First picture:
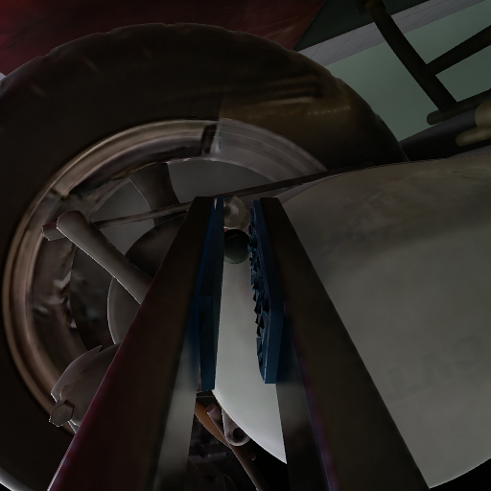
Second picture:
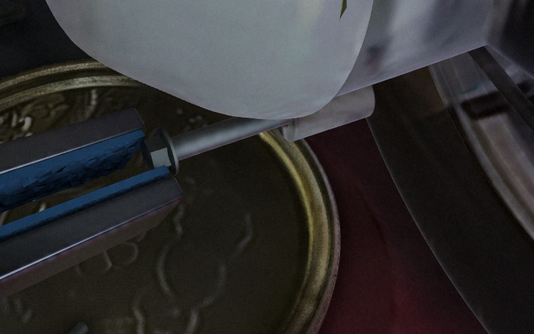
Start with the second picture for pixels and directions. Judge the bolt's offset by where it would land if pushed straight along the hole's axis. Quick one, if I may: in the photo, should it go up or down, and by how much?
Down, 0.7 mm
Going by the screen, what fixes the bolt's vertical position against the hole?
Bring it lower
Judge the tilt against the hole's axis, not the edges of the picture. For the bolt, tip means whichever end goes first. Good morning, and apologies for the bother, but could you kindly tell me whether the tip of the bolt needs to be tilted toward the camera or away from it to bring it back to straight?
Toward
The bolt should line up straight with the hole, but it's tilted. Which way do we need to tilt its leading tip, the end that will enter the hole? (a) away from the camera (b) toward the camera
b
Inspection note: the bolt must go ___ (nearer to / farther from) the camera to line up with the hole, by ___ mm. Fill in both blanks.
Farther from, 10.6 mm
